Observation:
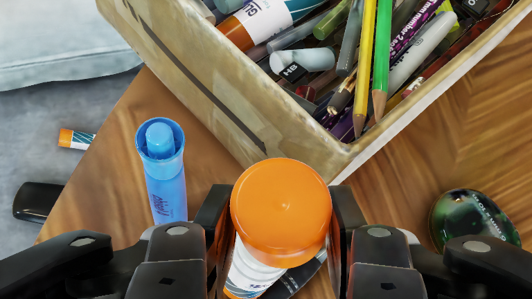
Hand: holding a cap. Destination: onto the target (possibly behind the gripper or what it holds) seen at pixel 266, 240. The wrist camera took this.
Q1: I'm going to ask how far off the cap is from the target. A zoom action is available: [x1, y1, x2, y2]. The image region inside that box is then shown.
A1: [190, 139, 350, 299]
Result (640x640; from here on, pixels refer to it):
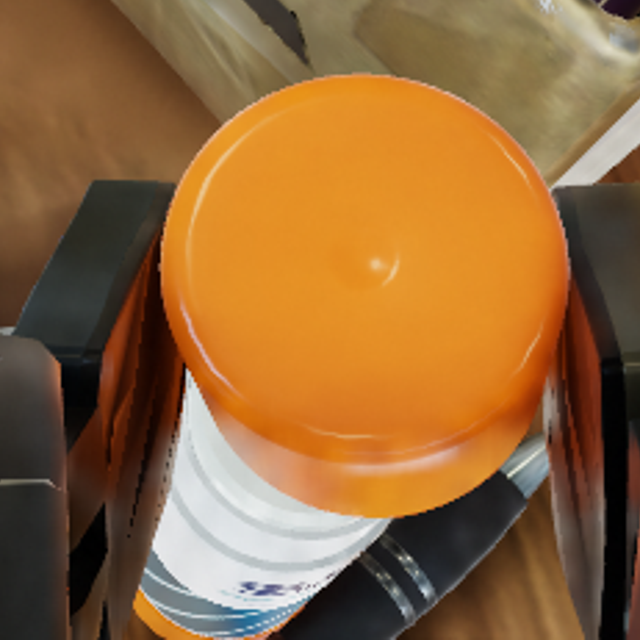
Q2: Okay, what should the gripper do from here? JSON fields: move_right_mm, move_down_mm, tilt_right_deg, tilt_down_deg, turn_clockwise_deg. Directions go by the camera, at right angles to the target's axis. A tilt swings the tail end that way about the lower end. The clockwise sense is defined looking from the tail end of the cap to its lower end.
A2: {"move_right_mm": 0.2, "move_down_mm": -2.3, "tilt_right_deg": 10, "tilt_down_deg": -1, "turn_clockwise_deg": 0}
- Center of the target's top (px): (308, 405)
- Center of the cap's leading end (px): (370, 342)
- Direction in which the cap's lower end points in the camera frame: [0.03, 0.37, 0.93]
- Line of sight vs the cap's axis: 13°
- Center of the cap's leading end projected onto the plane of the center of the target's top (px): (306, 429)
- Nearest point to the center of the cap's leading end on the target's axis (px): (372, 314)
